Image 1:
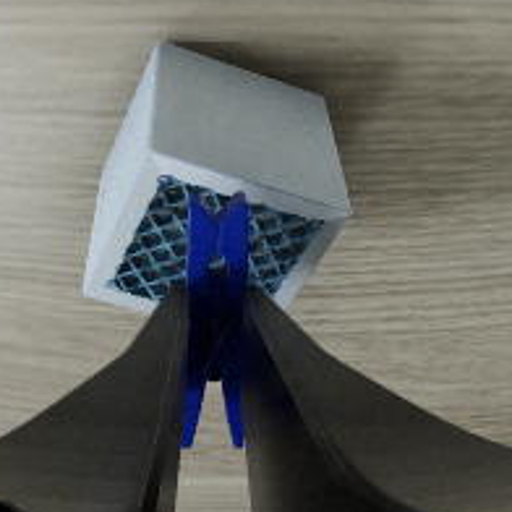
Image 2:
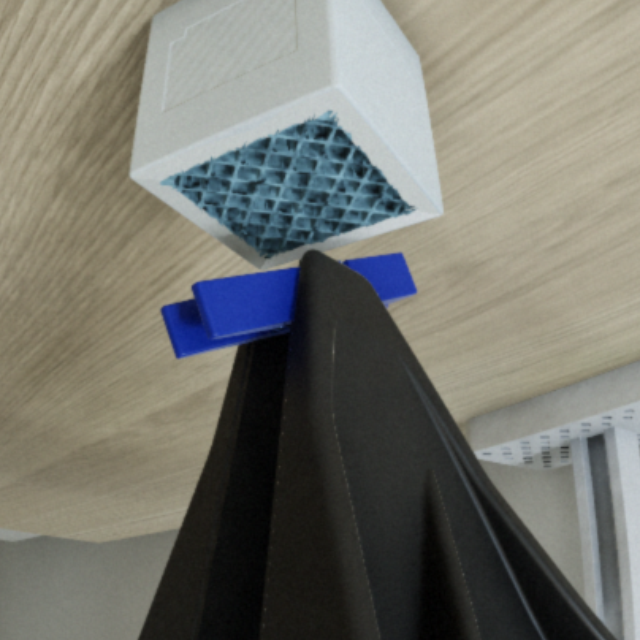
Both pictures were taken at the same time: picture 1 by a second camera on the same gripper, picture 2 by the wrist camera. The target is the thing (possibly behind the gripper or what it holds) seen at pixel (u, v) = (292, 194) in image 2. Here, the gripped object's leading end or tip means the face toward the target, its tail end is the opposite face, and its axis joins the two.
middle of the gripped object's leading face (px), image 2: x=295, y=273
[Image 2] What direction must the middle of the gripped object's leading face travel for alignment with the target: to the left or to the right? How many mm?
0 mm
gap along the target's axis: 15 mm
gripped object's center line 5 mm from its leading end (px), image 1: x=213, y=328
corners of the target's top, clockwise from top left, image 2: x=123, y=175, x=339, y=81, x=447, y=215, x=260, y=272
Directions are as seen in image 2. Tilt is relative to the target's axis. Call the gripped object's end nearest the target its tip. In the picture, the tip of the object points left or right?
left
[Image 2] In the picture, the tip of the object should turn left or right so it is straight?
right
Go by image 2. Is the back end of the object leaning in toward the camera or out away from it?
away
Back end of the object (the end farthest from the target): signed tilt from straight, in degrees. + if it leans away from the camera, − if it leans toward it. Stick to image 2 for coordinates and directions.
16°
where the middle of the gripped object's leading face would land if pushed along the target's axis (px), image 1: x=211, y=256
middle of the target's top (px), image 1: x=211, y=257
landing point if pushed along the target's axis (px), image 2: x=294, y=195
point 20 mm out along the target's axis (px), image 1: x=212, y=340
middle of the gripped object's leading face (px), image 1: x=212, y=316
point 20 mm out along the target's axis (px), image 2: x=294, y=304
